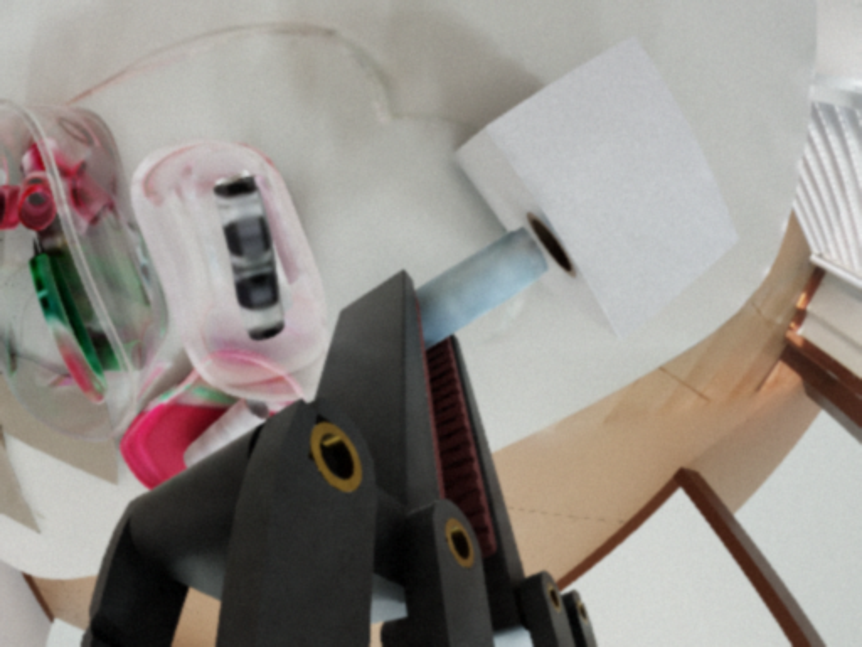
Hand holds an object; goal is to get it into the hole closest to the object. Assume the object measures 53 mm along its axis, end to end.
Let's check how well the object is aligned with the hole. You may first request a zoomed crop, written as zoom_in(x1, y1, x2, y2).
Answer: zoom_in(340, 180, 590, 430)
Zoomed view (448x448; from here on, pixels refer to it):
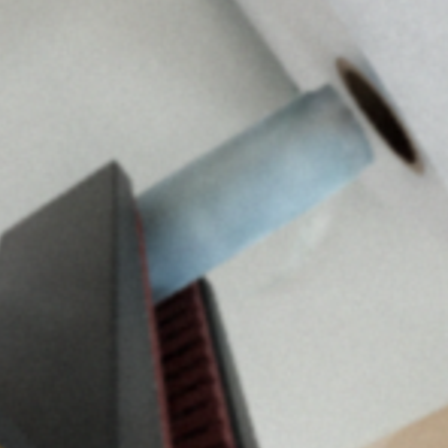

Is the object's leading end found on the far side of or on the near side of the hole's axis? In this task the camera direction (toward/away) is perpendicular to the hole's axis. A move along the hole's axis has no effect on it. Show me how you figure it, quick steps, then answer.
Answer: Leading end at [354, 121], hole at [379, 116]
Gap along the axis ≈ 2.5 mm
Pushed straight in, it lands at [366, 111]
Its miss has a component of 7.5 px to the far side
Scale that way ≈ 1.35 px/mm
Offset = 7.5 / 1.35 = 5.6 mm
=> far side

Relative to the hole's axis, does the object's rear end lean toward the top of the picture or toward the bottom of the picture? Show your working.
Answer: Leading end at [354, 121]
30 mm back along its center line: [189, 223]
If it were straight, that would be at [197, 237]
The difference has a component of 15.8 px toward the top of the picture
At about 6.49 px/mm, that's 15.8 / 6.49 = 2.4 mm
Its rear end leans asin(2.4 / 30) = 5° that way, so its leading end points toward the bottom of the picture
=> up

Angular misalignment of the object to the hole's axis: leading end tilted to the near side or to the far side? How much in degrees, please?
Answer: 2 deg to the near side
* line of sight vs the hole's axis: 78 deg
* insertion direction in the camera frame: [0.80, -0.59, -0.14]
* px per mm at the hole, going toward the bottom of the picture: 6.9
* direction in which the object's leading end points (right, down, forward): [0.84, -0.52, -0.18]
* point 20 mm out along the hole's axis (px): [271, 197]
